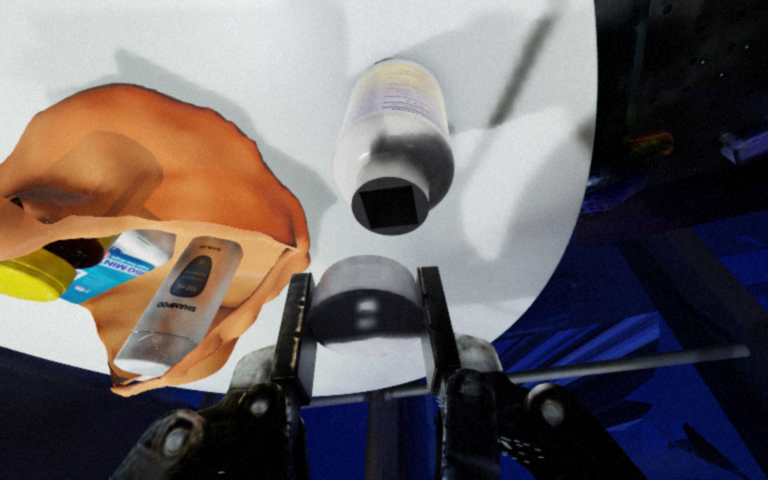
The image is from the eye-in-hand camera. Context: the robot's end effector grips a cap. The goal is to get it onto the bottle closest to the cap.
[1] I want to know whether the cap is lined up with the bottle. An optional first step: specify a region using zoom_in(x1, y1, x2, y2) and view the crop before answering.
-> zoom_in(310, 120, 540, 350)
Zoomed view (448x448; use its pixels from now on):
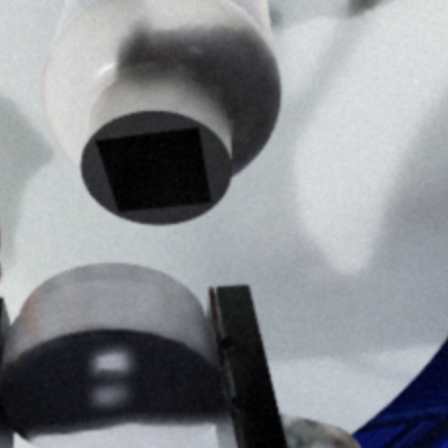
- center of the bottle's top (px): [155, 173]
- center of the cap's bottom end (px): [112, 331]
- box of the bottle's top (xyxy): [80, 110, 232, 225]
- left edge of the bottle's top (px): [79, 166]
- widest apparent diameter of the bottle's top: 151 px
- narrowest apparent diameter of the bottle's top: 114 px
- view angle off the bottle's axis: 42°
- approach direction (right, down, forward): [0.06, -0.73, 0.68]
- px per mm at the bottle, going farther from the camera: 3.6
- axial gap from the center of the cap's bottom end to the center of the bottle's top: 30.8 mm
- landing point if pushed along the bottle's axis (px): [125, 217]
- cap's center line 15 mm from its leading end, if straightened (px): [105, 403]
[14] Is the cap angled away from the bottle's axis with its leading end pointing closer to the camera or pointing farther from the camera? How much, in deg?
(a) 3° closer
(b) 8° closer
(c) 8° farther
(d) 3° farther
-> c
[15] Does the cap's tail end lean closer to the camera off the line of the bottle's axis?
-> yes
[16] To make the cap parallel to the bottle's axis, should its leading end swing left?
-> no
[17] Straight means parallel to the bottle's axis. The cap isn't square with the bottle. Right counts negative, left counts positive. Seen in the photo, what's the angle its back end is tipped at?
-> -4°
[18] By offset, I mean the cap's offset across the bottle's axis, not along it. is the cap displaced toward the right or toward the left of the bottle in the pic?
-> toward the left
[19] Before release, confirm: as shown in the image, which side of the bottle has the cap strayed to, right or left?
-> Left
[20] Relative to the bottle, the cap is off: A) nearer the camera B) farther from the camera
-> B
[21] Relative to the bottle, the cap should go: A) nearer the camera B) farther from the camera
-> A
